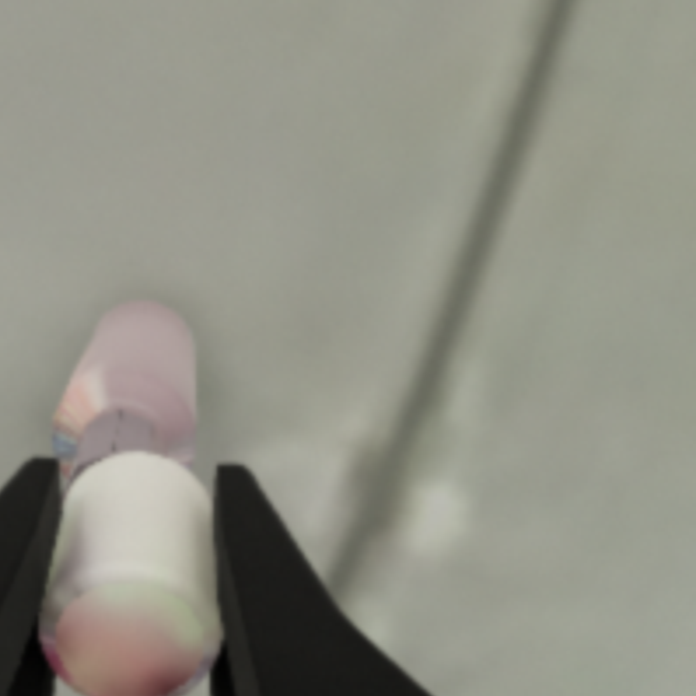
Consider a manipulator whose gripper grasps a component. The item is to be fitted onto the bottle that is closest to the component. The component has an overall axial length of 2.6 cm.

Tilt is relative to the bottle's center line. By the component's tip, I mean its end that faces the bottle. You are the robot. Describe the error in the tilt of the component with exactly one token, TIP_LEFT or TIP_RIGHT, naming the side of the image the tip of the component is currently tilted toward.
TIP_LEFT
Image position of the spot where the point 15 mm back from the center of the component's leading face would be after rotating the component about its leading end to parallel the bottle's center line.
(131, 565)
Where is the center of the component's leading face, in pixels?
(138, 514)
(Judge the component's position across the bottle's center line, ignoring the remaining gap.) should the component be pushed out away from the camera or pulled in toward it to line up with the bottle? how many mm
pushed out away from the camera, 4.6 mm
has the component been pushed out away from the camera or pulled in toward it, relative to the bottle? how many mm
pulled in toward the camera, 4.6 mm
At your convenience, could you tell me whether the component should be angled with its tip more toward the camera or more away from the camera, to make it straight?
Away
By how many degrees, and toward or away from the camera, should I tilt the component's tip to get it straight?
7 degrees, away from the camera.
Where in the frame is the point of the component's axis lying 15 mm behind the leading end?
(133, 583)
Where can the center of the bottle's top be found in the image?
(111, 501)
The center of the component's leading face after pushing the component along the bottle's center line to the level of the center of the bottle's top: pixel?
(143, 472)
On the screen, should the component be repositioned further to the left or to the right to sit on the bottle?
It should be repositioned further to the left.
